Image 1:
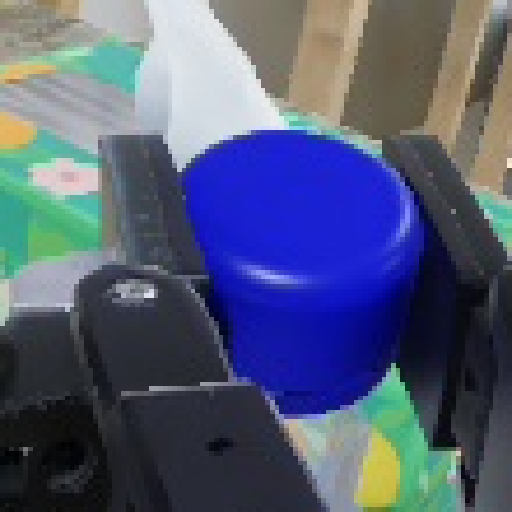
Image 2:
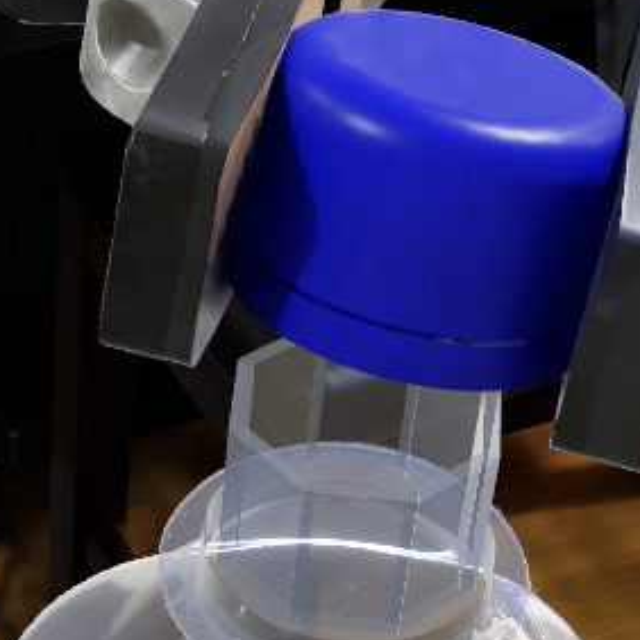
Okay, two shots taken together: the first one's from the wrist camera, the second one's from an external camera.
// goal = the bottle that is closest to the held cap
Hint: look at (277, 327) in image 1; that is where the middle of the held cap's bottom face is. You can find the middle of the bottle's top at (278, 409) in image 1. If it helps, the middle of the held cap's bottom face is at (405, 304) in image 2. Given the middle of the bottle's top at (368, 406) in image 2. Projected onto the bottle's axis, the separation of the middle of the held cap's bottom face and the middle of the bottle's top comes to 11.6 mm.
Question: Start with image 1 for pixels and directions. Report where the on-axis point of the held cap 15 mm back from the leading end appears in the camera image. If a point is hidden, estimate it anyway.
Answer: (292, 233)
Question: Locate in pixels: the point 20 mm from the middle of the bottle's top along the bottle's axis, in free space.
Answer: (304, 268)
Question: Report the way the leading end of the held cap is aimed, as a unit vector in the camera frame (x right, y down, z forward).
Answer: [0.02, 0.72, 0.69]
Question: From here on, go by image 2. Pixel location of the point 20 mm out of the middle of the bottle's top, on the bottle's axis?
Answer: (395, 213)
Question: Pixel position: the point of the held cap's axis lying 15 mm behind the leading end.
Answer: (449, 133)
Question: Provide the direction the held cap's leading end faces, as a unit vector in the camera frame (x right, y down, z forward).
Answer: [-0.26, 0.86, 0.43]
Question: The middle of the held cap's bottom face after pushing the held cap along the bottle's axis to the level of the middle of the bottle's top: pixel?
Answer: (389, 413)
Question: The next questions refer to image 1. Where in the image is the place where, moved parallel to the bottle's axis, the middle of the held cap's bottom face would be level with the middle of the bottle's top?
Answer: (263, 407)
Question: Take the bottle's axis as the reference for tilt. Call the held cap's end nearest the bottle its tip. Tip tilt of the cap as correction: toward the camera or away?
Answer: As correction, the tip should be tilted 14.8° toward the camera.
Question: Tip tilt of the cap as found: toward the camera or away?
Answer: As found, the tip is tilted 14.8° away from the camera.
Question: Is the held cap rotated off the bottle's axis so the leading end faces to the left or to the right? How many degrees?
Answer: 0.4° right
